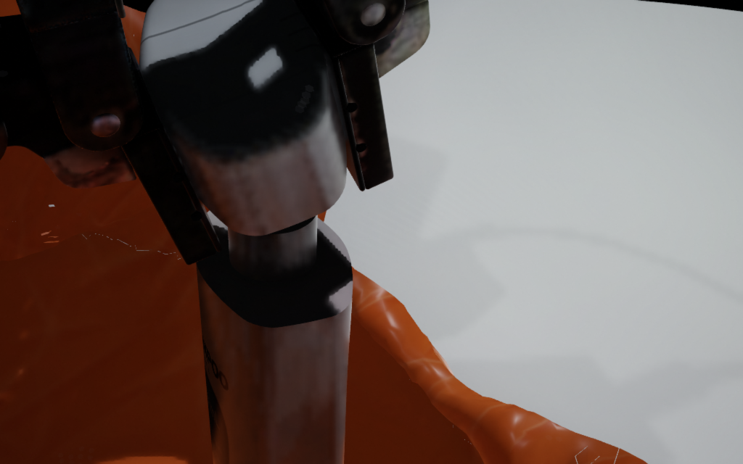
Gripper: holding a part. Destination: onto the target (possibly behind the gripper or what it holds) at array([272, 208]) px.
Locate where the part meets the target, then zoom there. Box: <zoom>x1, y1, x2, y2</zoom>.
<zoom>90, 0, 510, 420</zoom>
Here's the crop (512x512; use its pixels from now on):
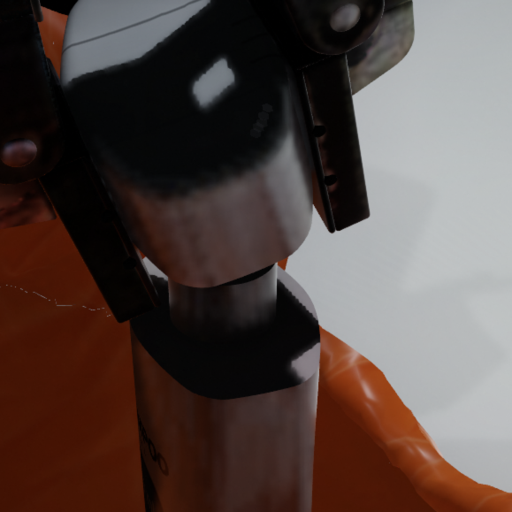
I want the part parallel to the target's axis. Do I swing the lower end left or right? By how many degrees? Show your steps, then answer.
Lower end at (204, 164)
20 mm back along its center line: (170, 69)
If it were straight, that would be at (201, 39)
The difference has a component of 31.1 px left
At about 7.24 px/mm, that's 31.1 / 7.24 = 4.3 mm
Its top leans asin(4.3 / 20) = 12° that way, so its lower end points right
Answer: 12° left
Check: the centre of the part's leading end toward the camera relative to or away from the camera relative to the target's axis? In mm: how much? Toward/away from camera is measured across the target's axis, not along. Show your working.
Lower end at (204, 164), target at (222, 254)
Gap along the axis ≈ 18.1 mm
Pushed straight on, it lands at (206, 264)
Its miss has a component of 10.5 px toward the camera
Scale that way ≈ 3.3 px/mm
Offset = 10.5 / 3.3 = 3.2 mm
Answer: 3.2 mm toward
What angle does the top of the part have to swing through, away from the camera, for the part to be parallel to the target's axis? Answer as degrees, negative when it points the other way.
+21
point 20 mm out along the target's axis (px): (221, 144)
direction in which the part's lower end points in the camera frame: [0.12, 0.56, 0.82]
